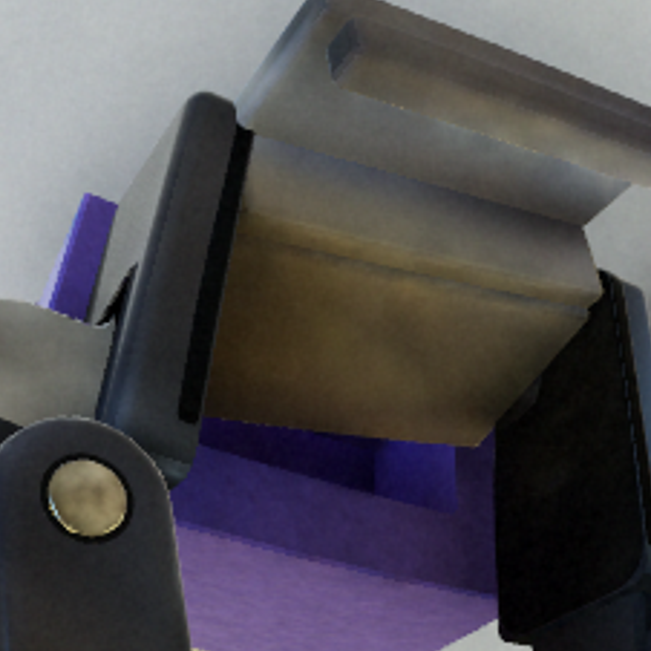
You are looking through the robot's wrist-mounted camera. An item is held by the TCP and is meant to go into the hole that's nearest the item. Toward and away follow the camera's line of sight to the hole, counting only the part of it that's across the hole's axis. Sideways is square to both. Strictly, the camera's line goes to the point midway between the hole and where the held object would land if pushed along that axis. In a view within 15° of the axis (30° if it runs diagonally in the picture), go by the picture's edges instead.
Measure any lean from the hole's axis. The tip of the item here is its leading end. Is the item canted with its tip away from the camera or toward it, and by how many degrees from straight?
Tip away from the camera, 2°
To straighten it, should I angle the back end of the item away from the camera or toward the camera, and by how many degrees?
Away from the camera, 2 degrees
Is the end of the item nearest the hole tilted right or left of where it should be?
left
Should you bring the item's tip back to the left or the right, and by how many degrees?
The right, 5°
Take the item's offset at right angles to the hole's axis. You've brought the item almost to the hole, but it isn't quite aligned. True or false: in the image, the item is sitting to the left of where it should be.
True
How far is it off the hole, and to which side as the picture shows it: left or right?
2 mm to the left
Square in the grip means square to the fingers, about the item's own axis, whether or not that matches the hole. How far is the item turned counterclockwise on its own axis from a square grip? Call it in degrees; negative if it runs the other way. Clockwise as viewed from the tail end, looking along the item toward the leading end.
12
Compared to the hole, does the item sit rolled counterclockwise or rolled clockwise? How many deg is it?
Counterclockwise, 12°
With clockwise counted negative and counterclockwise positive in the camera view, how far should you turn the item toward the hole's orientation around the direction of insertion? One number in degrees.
-12°
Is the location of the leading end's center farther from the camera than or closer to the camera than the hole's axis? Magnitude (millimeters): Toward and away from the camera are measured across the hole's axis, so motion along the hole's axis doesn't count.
0 mm
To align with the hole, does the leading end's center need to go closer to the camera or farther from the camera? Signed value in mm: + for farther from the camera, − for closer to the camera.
0
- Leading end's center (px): (310, 356)
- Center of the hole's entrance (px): (298, 398)
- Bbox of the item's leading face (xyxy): [132, 247, 474, 451]
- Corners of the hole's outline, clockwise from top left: (139, 272), (451, 380), (457, 516), (106, 414)
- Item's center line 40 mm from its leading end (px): (532, 147)
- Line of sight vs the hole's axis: 40°
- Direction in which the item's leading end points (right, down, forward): [-0.51, 0.59, 0.63]
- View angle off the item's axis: 41°
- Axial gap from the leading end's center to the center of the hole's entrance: 7 mm
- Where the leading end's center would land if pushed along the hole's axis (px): (286, 385)
